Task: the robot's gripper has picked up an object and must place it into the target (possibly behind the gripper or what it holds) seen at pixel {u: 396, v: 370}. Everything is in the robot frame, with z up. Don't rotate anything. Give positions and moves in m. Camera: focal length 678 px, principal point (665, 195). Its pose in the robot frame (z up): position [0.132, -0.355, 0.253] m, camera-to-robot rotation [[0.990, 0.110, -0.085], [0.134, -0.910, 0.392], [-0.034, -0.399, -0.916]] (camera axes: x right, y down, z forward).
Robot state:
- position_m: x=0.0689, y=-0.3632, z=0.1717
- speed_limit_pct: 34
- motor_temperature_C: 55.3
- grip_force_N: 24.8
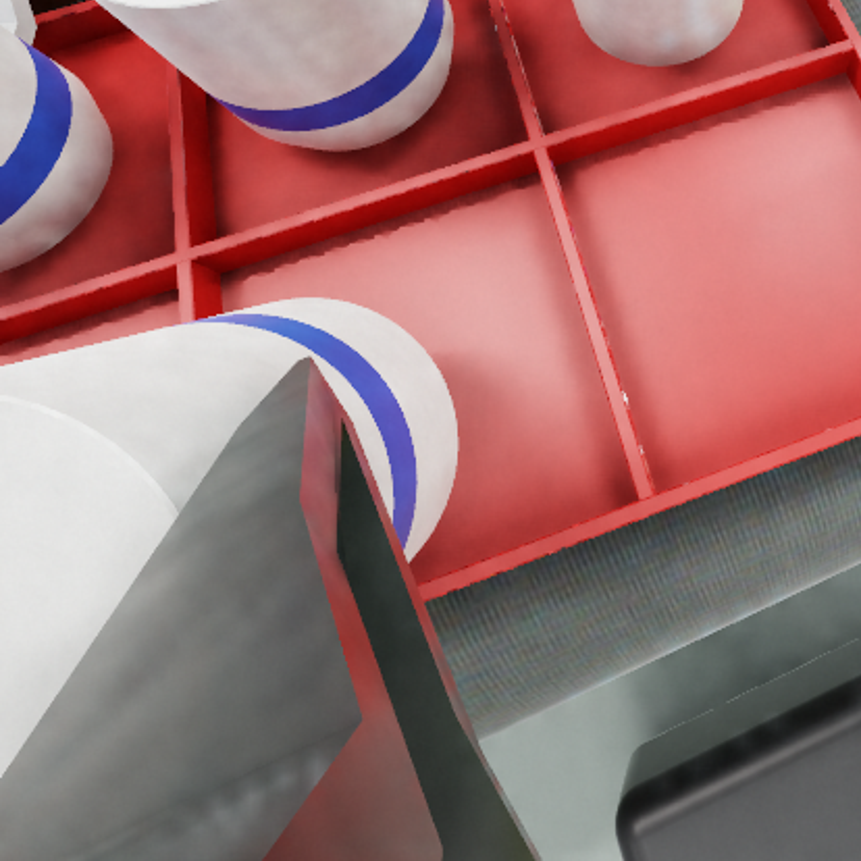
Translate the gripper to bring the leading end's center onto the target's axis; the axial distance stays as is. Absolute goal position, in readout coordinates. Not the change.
x=0.0756, y=-0.3467, z=0.1717

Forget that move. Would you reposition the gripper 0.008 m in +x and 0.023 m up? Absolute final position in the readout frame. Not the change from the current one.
x=0.0769, y=-0.3632, z=0.1947
